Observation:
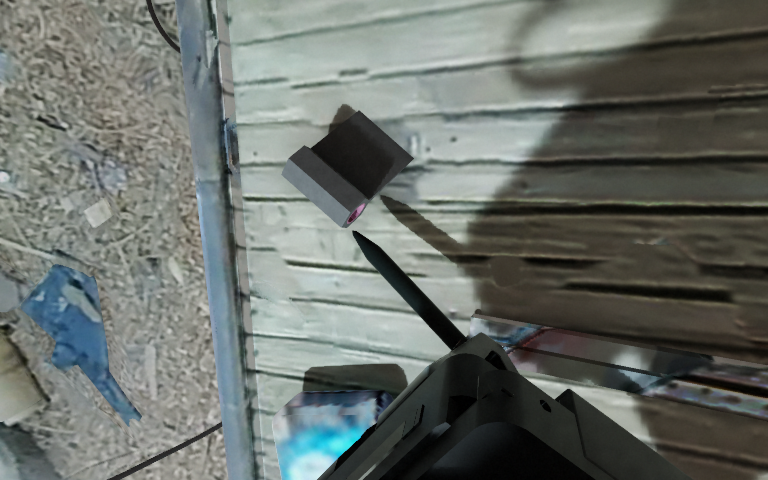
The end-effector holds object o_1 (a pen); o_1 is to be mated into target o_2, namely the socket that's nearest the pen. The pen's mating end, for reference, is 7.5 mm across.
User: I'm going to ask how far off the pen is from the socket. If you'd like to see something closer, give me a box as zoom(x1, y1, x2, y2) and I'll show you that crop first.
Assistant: zoom(300, 170, 420, 290)
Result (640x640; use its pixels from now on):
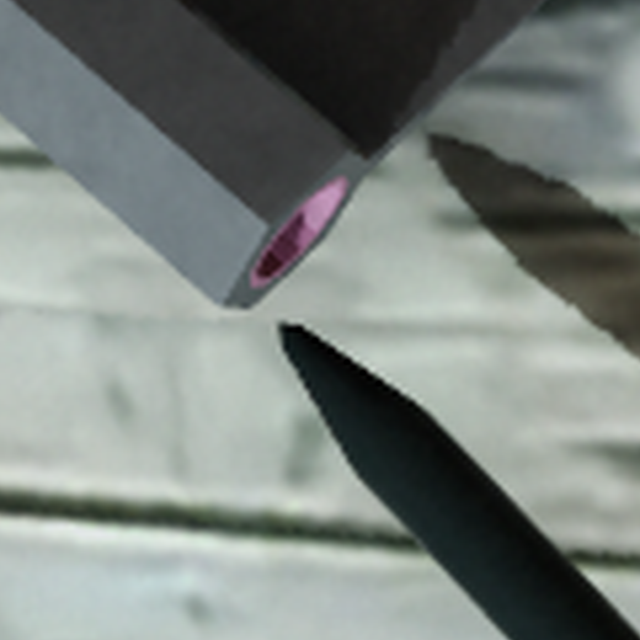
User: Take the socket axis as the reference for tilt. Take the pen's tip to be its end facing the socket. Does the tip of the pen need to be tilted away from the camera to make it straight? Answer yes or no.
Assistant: no
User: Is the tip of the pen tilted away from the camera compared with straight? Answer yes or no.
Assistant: yes
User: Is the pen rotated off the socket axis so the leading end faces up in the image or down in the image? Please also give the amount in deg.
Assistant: 4.9 degrees up
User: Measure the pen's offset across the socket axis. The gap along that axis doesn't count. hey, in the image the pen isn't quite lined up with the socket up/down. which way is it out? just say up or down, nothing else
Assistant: down
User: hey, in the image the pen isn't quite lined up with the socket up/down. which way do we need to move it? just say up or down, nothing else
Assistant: up
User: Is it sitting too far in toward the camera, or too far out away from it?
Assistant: Too far out away from it
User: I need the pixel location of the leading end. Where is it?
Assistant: (275, 319)
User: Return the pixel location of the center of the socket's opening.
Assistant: (298, 232)
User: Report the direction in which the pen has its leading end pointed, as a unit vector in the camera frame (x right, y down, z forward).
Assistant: [-0.66, -0.69, 0.31]
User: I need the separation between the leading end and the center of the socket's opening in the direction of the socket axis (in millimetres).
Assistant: 1
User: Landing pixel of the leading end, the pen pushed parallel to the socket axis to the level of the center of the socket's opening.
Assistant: (264, 309)
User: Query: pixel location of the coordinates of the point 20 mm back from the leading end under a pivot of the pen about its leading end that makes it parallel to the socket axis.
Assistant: (466, 487)
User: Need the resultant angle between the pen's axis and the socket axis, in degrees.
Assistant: 10.8
